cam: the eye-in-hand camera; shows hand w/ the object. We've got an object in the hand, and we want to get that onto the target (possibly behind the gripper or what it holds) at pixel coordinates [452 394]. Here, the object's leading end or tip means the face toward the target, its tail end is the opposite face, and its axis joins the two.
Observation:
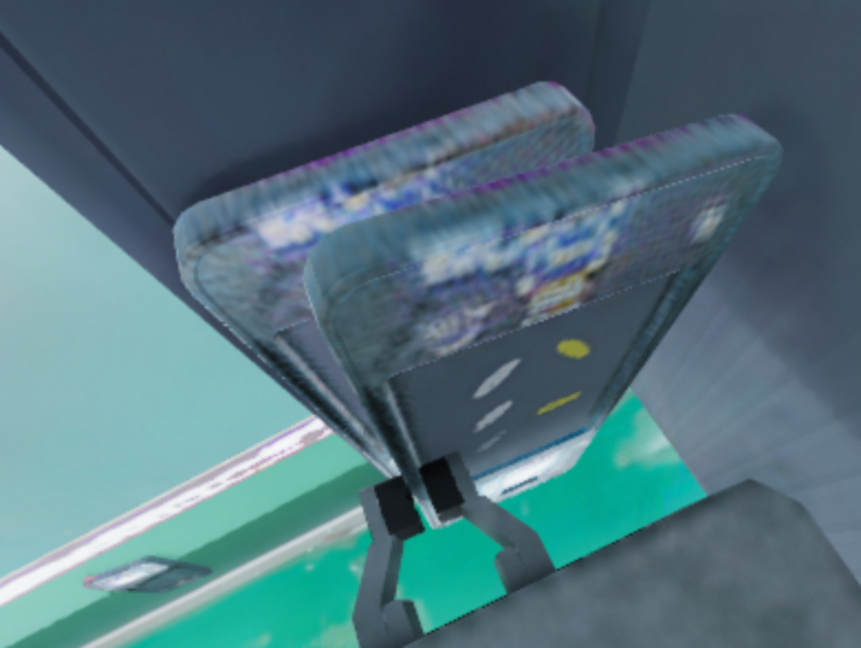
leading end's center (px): (508, 413)
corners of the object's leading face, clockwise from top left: (277, 238), (765, 98), (561, 454), (426, 513)
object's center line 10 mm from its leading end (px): (520, 436)
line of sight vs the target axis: 63 deg
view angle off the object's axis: 68 deg
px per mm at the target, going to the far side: 1.2
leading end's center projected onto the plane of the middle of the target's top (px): (487, 374)
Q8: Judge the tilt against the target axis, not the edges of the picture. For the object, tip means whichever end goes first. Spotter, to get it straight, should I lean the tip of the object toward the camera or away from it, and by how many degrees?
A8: Toward the camera, 2°
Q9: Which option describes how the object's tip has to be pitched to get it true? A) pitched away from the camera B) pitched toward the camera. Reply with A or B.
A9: B
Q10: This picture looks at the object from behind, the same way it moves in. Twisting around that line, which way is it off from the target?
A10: Clockwise.
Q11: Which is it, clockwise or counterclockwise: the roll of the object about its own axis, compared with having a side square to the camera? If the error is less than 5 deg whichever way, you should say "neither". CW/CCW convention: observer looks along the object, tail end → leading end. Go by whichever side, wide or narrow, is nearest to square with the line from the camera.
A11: clockwise
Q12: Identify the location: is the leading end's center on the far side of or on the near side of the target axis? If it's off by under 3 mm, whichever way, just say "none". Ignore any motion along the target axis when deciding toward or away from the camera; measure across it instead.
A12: none
